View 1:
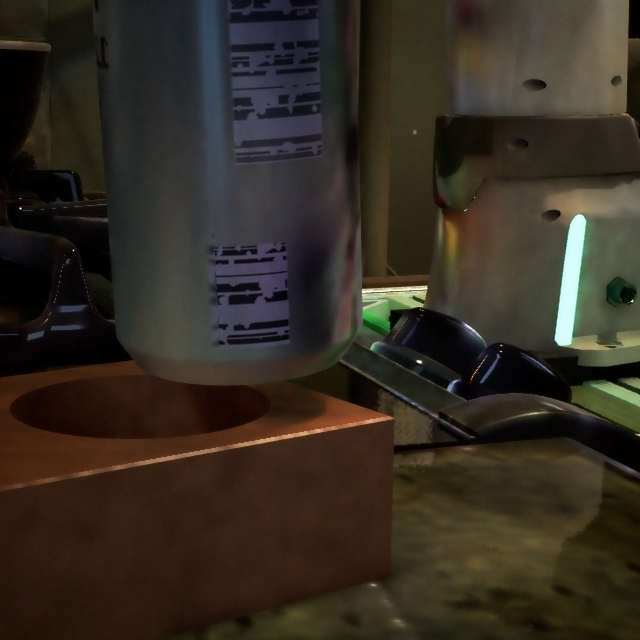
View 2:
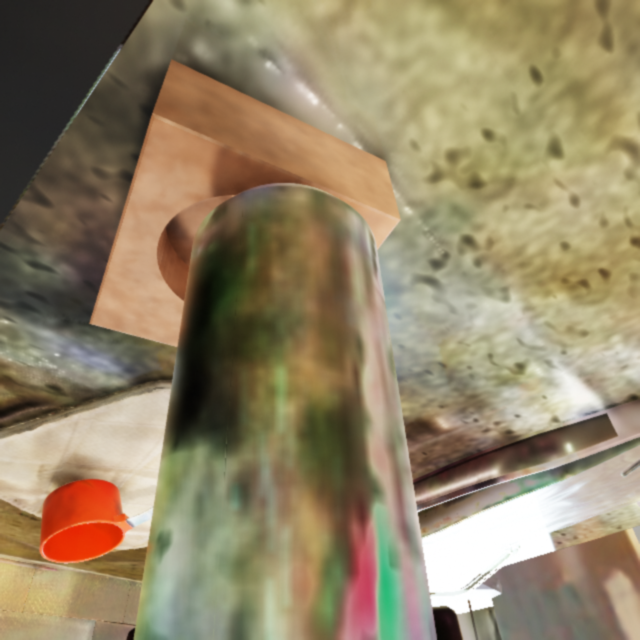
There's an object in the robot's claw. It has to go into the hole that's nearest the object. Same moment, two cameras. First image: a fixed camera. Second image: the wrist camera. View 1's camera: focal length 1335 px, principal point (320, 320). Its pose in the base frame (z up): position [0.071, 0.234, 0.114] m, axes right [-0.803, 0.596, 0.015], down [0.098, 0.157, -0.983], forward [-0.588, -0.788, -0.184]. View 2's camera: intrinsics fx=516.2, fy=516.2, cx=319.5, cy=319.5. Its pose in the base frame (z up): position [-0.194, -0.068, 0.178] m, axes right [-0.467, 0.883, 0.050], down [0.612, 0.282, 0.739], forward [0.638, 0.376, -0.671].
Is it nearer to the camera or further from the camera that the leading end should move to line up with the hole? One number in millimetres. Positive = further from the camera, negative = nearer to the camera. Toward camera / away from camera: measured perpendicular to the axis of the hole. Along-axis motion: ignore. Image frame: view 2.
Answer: 19.0

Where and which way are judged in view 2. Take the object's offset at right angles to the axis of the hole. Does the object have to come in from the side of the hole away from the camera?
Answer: No

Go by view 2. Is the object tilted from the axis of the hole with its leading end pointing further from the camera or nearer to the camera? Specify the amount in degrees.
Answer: 5° nearer

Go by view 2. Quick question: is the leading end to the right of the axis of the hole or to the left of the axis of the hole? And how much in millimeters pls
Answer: 14.4 mm right

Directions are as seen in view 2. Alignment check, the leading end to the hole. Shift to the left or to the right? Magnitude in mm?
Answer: 14.4 mm left

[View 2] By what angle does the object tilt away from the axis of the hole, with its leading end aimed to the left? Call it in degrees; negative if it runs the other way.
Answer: 0

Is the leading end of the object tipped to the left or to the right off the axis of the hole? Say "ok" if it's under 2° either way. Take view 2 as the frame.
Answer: ok
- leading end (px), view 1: (241, 354)
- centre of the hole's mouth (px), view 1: (142, 403)
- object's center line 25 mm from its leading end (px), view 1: (236, 249)
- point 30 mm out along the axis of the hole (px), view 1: (140, 274)
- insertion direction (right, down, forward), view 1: [-0.01, 0.98, 0.18]
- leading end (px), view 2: (285, 244)
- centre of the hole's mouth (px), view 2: (242, 265)
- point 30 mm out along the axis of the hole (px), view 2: (237, 328)
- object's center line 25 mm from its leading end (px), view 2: (285, 304)
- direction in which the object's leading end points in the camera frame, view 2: [-0.04, -0.80, 0.60]
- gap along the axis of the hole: 10.1 mm
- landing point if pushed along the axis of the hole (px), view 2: (285, 224)
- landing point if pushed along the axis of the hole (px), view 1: (241, 396)
